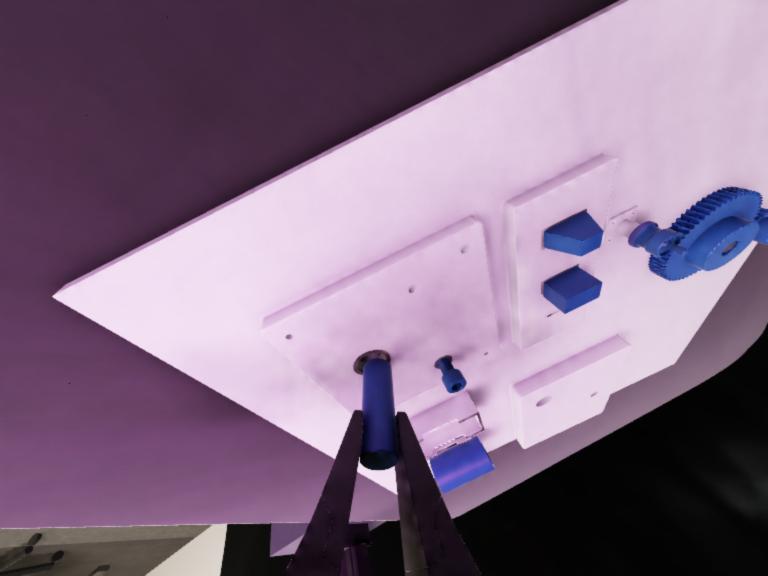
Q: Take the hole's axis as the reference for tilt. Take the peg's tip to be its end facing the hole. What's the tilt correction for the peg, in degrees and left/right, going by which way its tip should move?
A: 12° left
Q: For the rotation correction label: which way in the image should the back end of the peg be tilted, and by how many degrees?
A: Right, 12°
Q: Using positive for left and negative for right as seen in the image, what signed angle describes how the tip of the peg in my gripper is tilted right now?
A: -12°
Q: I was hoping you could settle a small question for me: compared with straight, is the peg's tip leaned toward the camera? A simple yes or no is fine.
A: No
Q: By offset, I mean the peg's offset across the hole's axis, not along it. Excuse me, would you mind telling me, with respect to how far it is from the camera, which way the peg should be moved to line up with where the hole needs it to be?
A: Nearer the camera
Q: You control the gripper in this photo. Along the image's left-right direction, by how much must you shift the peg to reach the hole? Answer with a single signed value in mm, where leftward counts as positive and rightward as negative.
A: +2.1 mm
